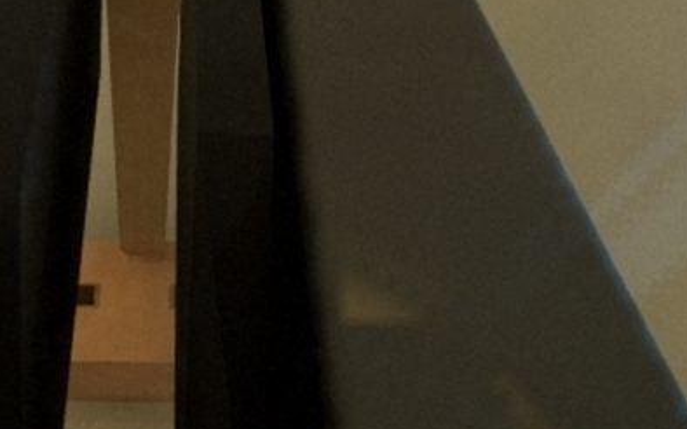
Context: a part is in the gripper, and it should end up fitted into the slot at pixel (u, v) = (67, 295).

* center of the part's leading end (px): (142, 251)
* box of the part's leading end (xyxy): [124, 245, 160, 257]
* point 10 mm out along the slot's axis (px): (63, 275)
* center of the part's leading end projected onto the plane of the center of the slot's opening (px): (142, 256)
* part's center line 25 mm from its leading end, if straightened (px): (140, 193)
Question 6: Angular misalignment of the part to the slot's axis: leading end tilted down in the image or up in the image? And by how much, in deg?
1° up
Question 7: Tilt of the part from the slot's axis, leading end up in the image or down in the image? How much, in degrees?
1° up
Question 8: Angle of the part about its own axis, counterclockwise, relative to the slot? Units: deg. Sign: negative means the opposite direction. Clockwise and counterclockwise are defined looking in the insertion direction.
-2
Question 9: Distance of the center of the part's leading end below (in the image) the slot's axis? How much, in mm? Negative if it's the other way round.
-5
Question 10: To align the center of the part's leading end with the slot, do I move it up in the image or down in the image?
down
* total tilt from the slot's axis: 1°
